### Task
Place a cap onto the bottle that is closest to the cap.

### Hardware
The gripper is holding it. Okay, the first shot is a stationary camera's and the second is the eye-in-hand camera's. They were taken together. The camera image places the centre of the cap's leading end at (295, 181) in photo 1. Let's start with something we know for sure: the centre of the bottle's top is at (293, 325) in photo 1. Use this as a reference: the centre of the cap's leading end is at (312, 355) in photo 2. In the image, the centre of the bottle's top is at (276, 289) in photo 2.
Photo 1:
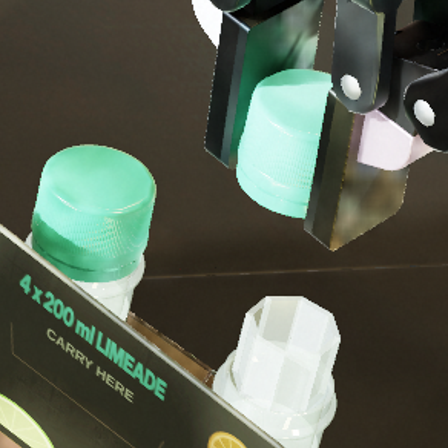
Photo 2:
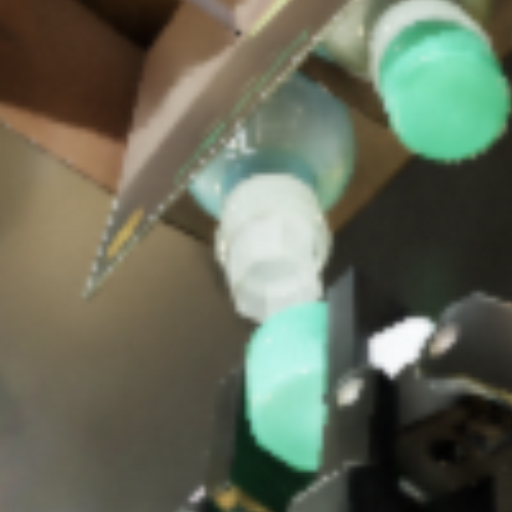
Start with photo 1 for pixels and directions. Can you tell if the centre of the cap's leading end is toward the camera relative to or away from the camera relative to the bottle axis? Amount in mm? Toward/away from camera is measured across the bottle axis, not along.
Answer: Away, 4.9 mm
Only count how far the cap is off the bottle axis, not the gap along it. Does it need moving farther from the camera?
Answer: No.
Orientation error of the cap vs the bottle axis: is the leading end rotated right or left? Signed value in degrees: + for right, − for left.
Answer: +1
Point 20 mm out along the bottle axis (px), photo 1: (313, 252)
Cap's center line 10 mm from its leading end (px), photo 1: (305, 141)
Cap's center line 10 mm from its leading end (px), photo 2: (316, 388)
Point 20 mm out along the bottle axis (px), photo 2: (279, 343)
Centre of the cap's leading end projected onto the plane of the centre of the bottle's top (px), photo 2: (302, 263)
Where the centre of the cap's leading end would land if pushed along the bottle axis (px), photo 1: (264, 303)
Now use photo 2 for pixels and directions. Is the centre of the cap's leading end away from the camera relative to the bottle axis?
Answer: No
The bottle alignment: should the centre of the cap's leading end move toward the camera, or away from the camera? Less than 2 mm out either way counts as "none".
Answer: Away
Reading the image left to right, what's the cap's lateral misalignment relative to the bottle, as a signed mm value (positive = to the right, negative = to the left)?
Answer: +6.2 mm
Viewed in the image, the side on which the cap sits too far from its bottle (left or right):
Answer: Right
